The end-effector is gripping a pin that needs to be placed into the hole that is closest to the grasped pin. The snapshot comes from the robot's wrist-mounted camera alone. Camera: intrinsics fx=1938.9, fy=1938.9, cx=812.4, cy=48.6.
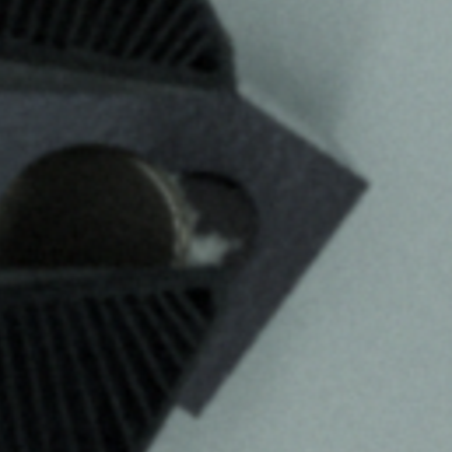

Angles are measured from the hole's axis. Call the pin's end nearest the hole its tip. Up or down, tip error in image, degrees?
Down 11°

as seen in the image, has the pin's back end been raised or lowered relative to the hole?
it's been raised.

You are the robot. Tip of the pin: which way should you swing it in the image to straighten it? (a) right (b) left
b

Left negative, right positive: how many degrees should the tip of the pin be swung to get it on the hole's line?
-12°
